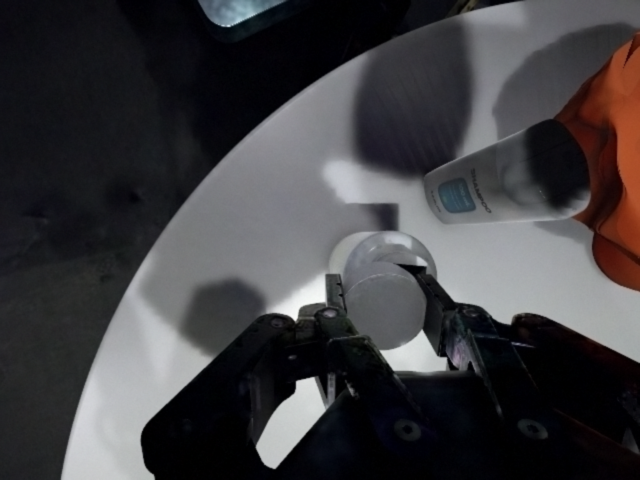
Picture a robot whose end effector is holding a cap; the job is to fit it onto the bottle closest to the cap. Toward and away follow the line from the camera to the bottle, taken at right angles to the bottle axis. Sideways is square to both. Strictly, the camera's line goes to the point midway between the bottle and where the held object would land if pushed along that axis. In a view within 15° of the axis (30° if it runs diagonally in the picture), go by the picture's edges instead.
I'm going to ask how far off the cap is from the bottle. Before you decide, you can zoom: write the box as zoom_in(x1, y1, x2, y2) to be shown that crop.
zoom_in(250, 160, 480, 390)
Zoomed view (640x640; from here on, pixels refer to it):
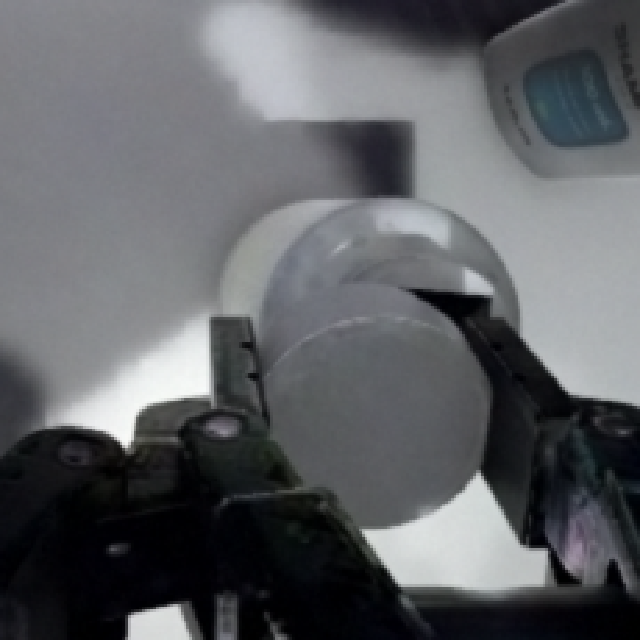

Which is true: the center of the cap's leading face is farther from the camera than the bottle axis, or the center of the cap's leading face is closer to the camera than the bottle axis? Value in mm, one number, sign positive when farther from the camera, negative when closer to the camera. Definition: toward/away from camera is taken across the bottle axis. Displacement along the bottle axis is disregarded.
-12.6

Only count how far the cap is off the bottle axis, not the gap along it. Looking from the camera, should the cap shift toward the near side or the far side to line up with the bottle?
Far side

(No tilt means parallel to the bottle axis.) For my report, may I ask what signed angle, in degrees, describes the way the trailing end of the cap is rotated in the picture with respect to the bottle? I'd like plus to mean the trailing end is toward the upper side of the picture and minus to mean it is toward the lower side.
-20°
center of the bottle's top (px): (431, 347)
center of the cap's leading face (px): (355, 377)
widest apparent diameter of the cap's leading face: 209 px
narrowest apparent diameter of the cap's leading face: 181 px
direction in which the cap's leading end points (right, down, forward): [-0.02, -0.35, 0.94]
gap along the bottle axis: 6.7 mm
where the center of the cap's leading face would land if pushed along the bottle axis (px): (345, 371)
